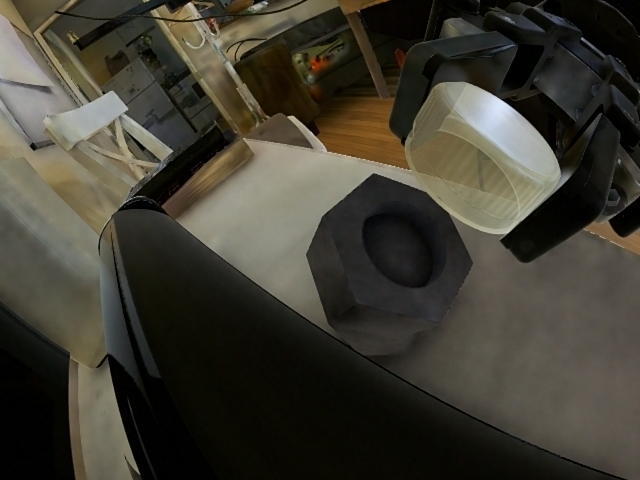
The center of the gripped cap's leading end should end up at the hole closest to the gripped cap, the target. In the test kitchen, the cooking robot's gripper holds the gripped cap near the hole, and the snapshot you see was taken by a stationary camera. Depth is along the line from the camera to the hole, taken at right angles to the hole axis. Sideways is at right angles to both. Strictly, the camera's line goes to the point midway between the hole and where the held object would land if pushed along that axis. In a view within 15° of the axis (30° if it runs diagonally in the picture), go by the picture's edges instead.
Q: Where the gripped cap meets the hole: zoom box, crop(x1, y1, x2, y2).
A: crop(210, 80, 560, 430)
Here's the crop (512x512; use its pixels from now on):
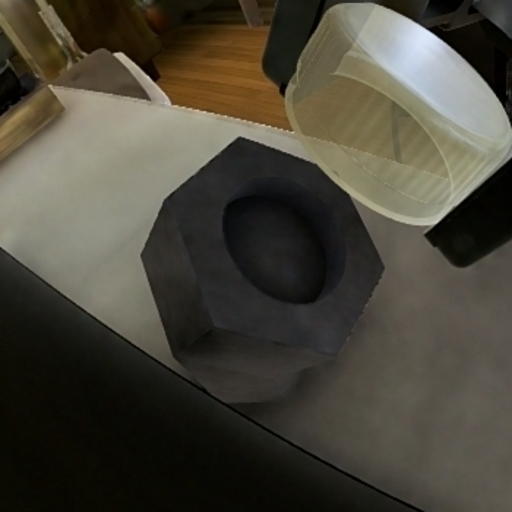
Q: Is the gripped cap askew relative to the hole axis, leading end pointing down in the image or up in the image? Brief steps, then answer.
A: Leading end at (377, 138)
10 mm back along its center line: (418, 80)
If it were straight, that would be at (423, 86)
The difference has a component of 7.5 px up in the image
At about 8.74 px/mm, that's 7.5 / 8.74 = 0.9 mm
Its rear end leans asin(0.9 / 10) = 5° that way, so its leading end points down in the image
Answer: Down
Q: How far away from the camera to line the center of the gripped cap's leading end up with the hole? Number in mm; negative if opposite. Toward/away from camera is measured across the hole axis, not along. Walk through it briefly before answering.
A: Leading end at (377, 138), hole at (288, 235)
Gap along the axis ≈ 34.9 mm
Pushed straight in, it lands at (266, 251)
Its miss has a component of 27.1 px toward the camera
Scale that way ≈ 3.98 px/mm
Offset = 27.1 / 3.98 = 6.8 mm
Answer: 6.8
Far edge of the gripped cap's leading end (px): (405, 108)
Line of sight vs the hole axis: 40°
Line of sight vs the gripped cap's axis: 60°
